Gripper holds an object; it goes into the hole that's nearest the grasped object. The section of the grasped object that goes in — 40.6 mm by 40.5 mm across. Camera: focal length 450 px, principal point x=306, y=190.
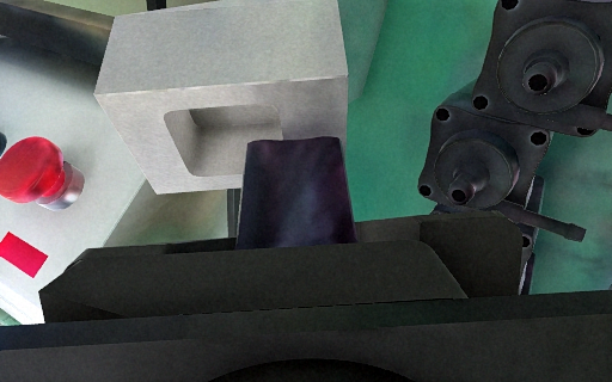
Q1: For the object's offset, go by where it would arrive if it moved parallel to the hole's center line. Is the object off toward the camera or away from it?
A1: away

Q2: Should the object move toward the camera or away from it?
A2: toward

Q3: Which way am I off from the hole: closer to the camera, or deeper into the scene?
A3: Deeper into the scene.

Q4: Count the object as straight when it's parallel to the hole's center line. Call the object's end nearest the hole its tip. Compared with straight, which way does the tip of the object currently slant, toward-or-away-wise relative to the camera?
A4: Toward the camera

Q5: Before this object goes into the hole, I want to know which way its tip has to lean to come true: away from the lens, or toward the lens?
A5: Away from the lens

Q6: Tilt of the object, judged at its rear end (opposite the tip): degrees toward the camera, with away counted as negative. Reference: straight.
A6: -2.5°

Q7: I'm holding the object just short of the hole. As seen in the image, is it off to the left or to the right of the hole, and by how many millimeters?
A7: To the right, 27.2 mm
